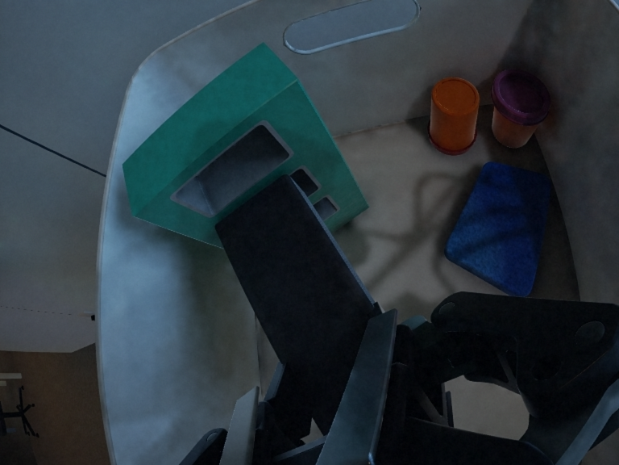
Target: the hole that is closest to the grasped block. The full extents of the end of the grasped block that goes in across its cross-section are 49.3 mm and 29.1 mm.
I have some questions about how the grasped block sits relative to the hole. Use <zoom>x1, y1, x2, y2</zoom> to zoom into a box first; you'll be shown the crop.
<zoom>100, 80, 440, 420</zoom>
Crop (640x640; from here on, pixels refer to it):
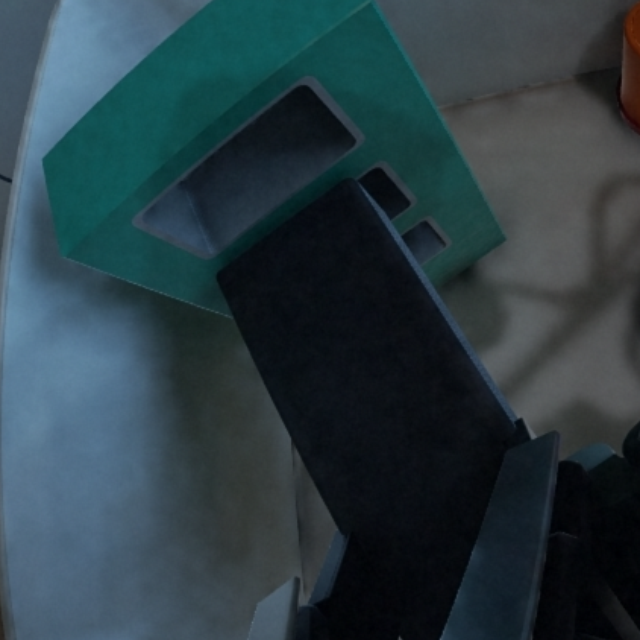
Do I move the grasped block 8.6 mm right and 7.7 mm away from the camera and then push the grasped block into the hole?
No. Turn the grasped block 2° counterclockwise, as seen from its rear end. Then make that move, and guide it straight in.
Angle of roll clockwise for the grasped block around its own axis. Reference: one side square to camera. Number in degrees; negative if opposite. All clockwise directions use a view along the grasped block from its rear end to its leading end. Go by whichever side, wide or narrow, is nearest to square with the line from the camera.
-13
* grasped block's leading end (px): (299, 238)
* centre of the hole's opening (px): (329, 234)
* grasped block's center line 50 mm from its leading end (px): (380, 382)
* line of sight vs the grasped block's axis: 59°
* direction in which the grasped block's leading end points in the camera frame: [-0.49, -0.79, 0.38]
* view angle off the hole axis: 60°
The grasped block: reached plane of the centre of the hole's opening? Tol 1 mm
yes
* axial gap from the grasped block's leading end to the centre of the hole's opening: 0.6 mm
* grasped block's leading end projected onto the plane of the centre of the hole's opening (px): (299, 237)
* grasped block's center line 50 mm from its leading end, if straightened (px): (378, 382)
